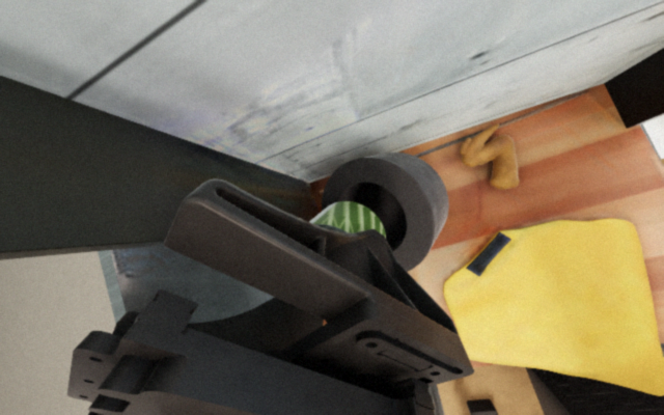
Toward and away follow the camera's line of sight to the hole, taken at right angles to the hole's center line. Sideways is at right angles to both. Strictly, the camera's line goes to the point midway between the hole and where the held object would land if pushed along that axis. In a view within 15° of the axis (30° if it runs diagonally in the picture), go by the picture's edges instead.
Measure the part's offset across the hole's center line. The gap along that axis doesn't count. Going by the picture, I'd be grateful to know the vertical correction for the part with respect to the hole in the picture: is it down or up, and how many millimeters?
Up, 1.8 mm
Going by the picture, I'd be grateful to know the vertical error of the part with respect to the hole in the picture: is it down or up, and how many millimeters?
Down, 1.8 mm
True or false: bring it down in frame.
False
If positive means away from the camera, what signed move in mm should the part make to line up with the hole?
-16.9 mm
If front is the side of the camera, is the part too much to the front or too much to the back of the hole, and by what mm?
Too much to the back, 16.9 mm.
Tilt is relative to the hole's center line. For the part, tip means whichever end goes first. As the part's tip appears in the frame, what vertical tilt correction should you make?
Tip tilted down
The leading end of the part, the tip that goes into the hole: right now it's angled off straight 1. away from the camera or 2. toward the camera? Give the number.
1
